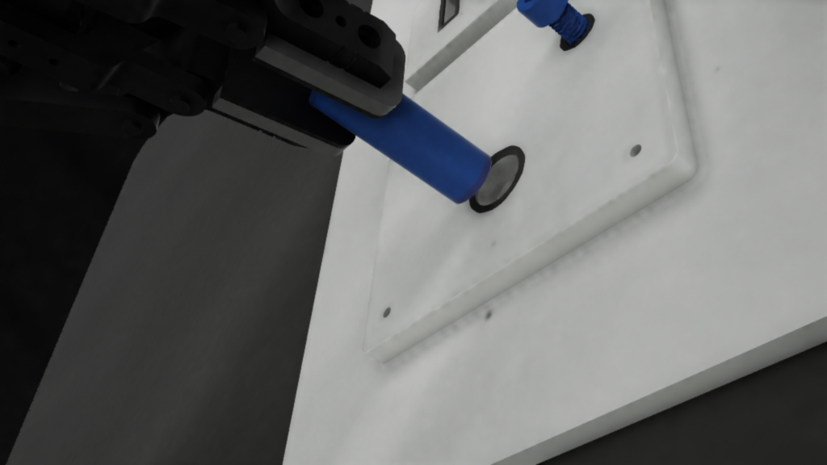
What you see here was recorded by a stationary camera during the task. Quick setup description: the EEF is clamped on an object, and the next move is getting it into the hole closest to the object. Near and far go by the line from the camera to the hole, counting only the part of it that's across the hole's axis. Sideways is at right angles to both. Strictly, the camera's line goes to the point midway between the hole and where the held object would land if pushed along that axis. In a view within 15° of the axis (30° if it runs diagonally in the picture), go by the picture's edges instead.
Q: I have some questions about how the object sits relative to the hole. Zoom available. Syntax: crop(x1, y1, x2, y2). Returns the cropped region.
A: crop(360, 90, 570, 300)
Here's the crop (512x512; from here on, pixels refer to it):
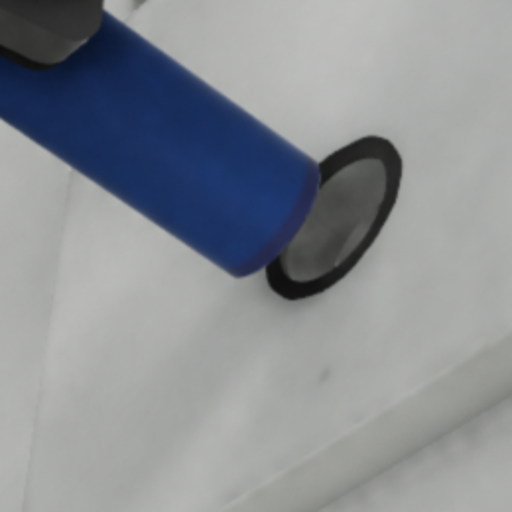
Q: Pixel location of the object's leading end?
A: (276, 220)
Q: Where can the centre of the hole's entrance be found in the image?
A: (332, 217)
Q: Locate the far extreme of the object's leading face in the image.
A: (256, 205)
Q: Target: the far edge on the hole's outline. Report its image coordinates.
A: (303, 197)
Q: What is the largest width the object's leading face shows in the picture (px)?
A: 143 px
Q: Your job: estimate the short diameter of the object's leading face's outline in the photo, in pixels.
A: 51 px
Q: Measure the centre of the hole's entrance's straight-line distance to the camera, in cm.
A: 24.8 cm
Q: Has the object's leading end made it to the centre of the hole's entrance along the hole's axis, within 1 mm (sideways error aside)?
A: No
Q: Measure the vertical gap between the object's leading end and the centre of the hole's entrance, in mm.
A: 6.4 mm
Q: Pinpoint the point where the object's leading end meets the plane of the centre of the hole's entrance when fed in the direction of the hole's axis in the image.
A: (316, 248)
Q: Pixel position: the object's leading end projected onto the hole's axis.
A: (292, 188)
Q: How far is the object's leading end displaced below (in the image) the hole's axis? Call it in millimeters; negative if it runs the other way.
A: +4.0
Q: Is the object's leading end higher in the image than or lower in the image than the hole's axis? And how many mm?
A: Lower, 4.0 mm
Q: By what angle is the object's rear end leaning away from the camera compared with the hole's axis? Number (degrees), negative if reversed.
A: +7
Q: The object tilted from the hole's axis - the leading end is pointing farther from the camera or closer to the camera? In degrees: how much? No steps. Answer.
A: Closer, 7°
